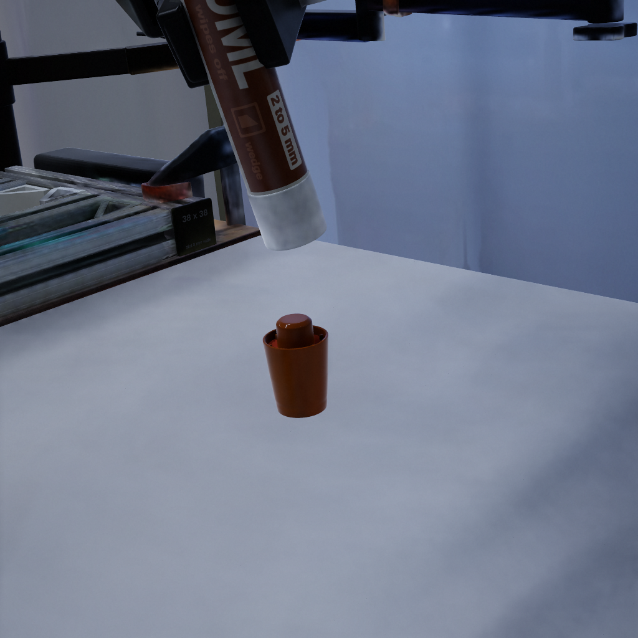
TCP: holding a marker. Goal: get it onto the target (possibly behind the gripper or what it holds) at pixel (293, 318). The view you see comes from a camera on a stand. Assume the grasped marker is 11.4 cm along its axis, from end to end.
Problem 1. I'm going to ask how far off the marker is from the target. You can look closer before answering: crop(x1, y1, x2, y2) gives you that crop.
crop(150, 80, 410, 340)
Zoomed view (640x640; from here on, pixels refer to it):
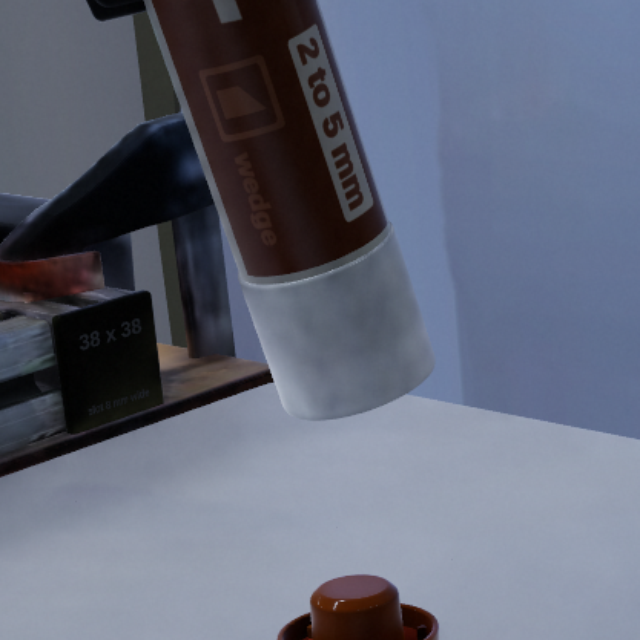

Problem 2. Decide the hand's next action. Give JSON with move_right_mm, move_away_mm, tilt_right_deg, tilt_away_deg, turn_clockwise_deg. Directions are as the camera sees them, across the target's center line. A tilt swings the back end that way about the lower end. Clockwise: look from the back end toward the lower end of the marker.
{"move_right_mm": -2.9, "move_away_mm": -1.2, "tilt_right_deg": 12, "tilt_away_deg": 6, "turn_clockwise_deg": 0}
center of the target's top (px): (353, 586)
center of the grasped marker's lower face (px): (360, 384)
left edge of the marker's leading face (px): (283, 407)
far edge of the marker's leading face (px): (355, 356)
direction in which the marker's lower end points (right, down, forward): [0.29, 0.85, 0.44]
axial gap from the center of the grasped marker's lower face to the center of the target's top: 24 mm
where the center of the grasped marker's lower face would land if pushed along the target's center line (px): (378, 580)
